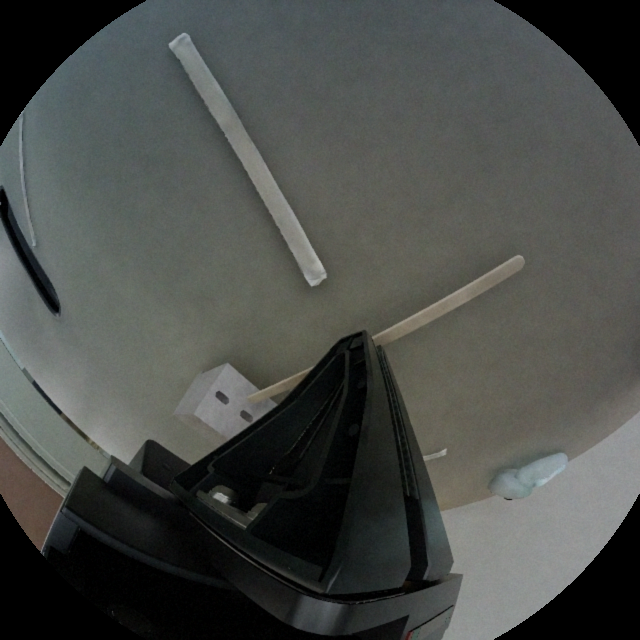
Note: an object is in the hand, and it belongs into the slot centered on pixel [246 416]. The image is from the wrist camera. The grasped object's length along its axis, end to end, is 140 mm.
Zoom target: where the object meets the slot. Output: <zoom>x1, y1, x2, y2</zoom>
<zoom>200, 340, 300, 440</zoom>
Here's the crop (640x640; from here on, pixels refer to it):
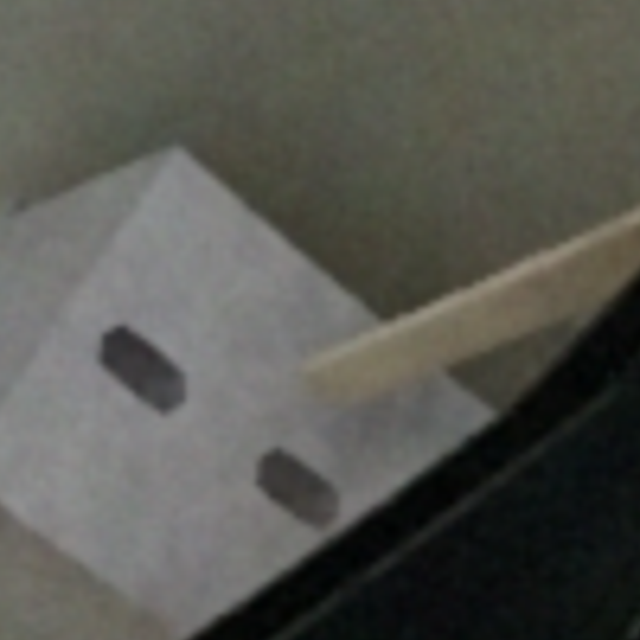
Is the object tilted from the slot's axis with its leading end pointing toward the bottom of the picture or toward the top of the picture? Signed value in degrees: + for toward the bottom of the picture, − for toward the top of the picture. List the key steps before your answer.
Leading end at (311, 390)
30 mm back along its center line: (555, 284)
If it were straight, that would be at (523, 359)
The difference has a component of 74.5 px toward the top of the picture
At about 13.87 px/mm, that's 74.5 / 13.87 = 5.4 mm
Its back end leans asin(5.4 / 30) = 10° that way, so its leading end points toward the bottom of the picture
Answer: 10
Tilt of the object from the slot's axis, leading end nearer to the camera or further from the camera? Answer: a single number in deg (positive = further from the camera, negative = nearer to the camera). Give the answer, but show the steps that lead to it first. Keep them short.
Leading end at (311, 390)
30 mm back along its center line: (555, 284)
If it were straight, that would be at (523, 359)
The difference has a component of 48.3 px further from the camera
At about 11.02 px/mm, that's 48.3 / 11.02 = 4.4 mm
Its back end leans asin(4.4 / 30) = 8° that way, so its leading end points nearer to the camera
Answer: -8
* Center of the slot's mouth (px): (298, 488)
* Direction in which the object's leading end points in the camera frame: [-0.77, 0.46, 0.45]
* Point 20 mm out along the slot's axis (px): (425, 484)
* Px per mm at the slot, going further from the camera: 10.0
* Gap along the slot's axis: 4.2 mm
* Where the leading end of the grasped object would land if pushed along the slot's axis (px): (288, 393)
